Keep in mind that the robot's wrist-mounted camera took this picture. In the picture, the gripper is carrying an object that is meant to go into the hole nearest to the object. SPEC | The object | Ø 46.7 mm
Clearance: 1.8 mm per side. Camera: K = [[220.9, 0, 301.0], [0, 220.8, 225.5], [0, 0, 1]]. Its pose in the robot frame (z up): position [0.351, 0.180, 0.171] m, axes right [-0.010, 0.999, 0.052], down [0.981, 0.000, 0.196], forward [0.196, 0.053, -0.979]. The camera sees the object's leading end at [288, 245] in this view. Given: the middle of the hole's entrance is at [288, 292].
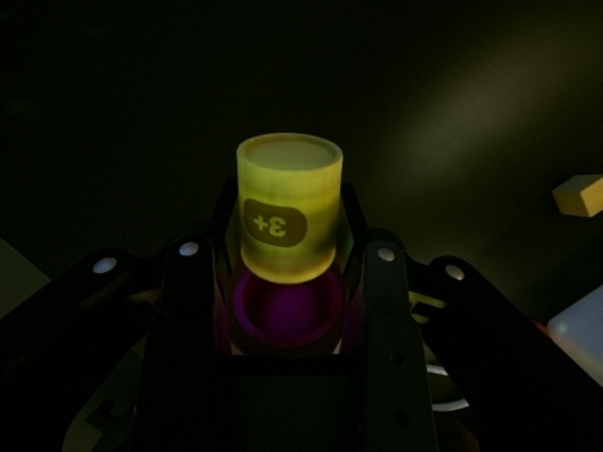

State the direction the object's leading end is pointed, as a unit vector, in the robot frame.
[0.88, -0.02, -0.47]
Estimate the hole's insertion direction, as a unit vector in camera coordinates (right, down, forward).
[-0.03, 0.80, 0.60]
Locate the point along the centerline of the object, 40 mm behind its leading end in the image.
[290, 171]
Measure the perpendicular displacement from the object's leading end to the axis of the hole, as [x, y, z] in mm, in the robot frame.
[3.2, 0.0, 6.8]
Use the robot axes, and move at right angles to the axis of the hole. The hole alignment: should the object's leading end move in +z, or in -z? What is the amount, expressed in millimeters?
+z, 7 mm
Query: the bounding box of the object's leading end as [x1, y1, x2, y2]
[240, 217, 334, 283]
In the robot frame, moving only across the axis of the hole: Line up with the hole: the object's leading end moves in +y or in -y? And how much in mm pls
0 mm
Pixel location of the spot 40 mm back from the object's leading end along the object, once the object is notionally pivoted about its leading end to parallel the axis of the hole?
[288, 169]
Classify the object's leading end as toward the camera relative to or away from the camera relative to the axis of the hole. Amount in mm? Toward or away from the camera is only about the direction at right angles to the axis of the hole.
away, 8 mm
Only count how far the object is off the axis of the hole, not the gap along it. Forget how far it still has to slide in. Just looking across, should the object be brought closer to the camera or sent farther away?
closer
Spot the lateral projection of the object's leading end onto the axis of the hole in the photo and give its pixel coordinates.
[288, 255]
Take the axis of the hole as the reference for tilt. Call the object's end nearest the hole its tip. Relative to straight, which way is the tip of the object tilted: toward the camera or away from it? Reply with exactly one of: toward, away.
away
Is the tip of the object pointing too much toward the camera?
No
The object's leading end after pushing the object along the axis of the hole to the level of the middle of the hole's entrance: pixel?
[288, 281]
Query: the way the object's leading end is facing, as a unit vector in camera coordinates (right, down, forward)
[-0.05, 0.77, 0.63]
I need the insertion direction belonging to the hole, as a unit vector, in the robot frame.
[0.90, 0.00, -0.43]
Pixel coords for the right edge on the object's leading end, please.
[334, 245]
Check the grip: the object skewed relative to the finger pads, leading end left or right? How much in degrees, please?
right, 2 deg
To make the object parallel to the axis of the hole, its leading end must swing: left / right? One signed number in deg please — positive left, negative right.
-1
